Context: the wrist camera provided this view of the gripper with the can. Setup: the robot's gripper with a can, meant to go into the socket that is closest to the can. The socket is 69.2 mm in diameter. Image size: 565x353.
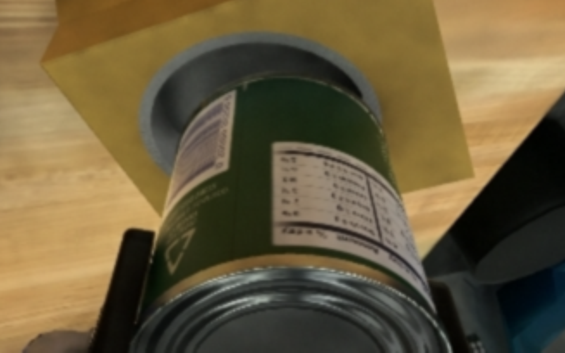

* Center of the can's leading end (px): (281, 163)
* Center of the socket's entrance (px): (260, 130)
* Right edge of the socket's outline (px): (368, 130)
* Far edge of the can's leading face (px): (281, 243)
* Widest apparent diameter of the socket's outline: 219 px
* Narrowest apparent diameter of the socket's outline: 157 px
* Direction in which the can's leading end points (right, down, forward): [0.00, -0.47, 0.88]
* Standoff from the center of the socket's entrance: 8 mm
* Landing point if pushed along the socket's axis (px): (281, 145)
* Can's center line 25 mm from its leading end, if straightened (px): (283, 230)
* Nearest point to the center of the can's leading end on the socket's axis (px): (259, 149)
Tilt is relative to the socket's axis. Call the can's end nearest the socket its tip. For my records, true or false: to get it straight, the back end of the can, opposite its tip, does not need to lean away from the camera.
False
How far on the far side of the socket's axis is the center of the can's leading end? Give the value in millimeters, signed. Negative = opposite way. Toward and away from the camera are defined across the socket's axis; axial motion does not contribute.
6
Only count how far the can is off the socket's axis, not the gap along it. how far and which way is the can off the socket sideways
7 mm right
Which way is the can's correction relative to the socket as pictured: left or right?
Left
